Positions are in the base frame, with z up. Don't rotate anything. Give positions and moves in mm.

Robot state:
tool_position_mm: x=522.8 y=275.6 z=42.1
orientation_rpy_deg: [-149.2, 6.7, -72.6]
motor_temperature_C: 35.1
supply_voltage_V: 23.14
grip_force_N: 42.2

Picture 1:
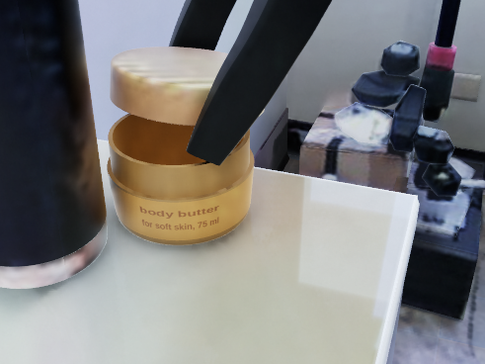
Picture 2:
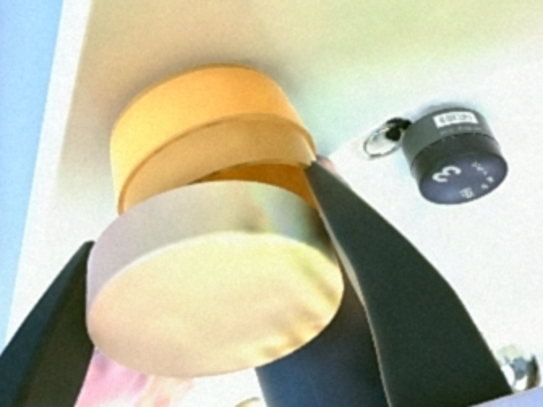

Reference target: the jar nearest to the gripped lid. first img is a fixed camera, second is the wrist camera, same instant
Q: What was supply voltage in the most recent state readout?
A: 23.14 V
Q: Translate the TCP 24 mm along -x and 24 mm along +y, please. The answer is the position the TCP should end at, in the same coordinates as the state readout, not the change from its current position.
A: x=498.8 y=299.6 z=42.1
